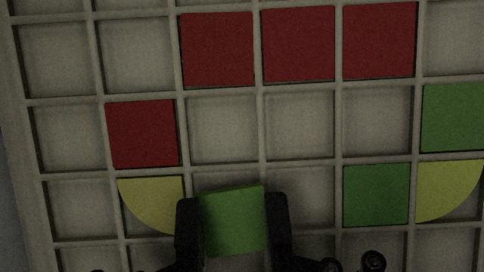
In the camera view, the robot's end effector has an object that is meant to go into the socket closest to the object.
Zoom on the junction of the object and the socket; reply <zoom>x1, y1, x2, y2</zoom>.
<zoom>160, 122, 310, 272</zoom>
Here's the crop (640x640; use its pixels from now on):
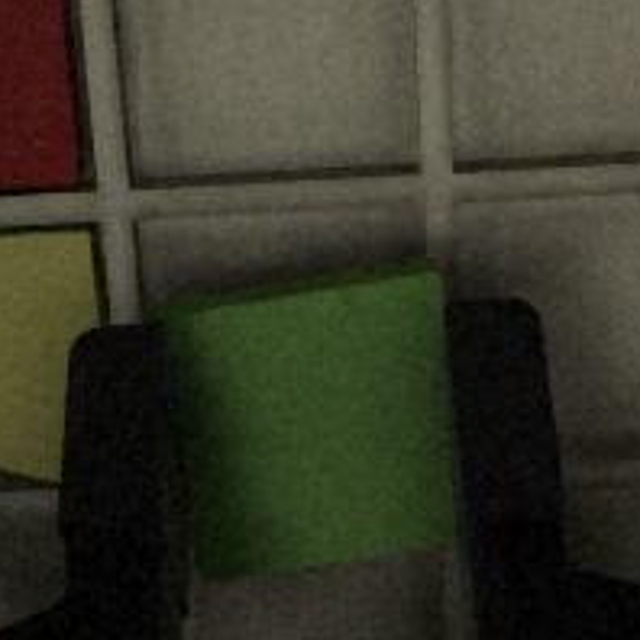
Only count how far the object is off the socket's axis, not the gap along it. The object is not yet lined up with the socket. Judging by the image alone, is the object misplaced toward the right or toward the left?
Toward the right
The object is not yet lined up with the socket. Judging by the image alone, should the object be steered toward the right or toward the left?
Toward the left
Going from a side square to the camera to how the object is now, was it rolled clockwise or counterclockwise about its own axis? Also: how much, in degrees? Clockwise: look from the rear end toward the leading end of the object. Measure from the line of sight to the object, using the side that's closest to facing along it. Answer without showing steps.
11 degrees counterclockwise
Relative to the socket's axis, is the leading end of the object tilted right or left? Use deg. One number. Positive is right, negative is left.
-1
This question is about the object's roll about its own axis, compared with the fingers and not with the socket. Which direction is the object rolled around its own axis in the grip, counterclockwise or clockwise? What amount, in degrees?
6 degrees counterclockwise
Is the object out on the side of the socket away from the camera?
Yes
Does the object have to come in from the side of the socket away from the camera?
Yes
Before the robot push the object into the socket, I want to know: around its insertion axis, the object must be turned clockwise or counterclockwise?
Clockwise
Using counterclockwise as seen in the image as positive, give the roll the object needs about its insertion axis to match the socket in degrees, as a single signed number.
-7
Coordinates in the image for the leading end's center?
(317, 413)
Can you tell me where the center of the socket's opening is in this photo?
(287, 347)
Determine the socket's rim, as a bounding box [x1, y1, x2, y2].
[130, 203, 438, 485]
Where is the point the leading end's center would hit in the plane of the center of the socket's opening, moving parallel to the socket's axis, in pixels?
(318, 378)
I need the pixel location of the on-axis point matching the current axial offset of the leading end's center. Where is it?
(284, 381)
